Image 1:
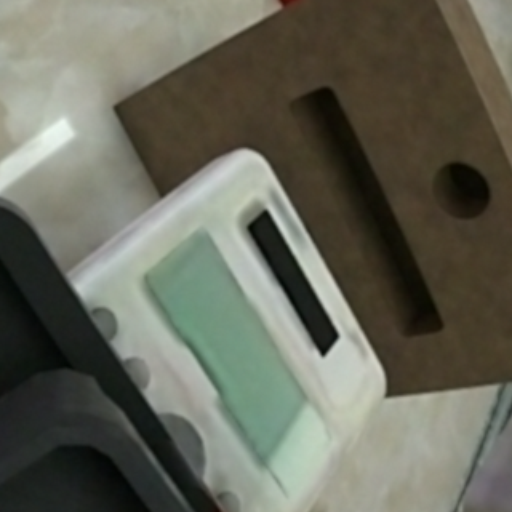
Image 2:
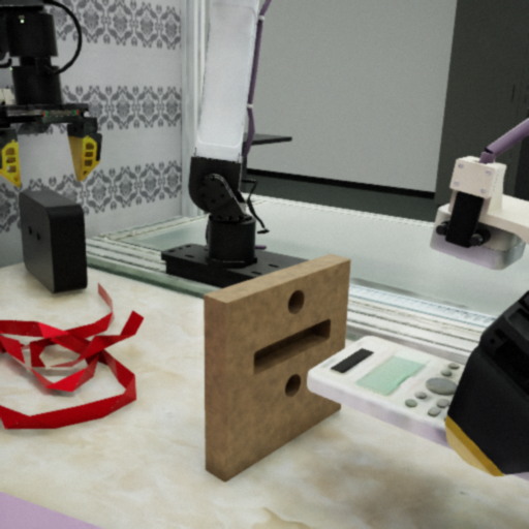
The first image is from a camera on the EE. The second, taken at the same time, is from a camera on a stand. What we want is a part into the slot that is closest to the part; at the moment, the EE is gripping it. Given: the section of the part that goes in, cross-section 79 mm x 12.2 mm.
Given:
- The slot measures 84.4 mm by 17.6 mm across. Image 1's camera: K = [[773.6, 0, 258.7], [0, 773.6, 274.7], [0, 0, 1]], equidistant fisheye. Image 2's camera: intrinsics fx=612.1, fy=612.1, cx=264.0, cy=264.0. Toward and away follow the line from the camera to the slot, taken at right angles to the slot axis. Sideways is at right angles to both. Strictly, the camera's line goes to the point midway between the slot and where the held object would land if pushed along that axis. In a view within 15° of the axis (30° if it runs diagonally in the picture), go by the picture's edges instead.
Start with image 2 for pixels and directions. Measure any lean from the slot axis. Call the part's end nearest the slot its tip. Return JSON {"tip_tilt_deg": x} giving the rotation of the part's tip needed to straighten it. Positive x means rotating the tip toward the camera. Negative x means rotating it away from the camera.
{"tip_tilt_deg": -3}
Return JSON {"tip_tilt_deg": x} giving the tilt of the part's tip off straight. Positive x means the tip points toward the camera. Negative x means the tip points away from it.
{"tip_tilt_deg": 3}
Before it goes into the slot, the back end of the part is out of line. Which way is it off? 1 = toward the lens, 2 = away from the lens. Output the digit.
2
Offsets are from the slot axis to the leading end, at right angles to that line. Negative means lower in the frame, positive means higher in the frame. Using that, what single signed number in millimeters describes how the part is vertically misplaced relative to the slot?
+1.5 mm
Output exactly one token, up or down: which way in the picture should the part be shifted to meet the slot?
down
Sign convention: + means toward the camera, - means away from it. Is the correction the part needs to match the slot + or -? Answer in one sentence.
The correction is -.
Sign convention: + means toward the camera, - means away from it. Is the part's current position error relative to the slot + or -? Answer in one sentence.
The error is +.
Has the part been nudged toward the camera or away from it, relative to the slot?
Toward it
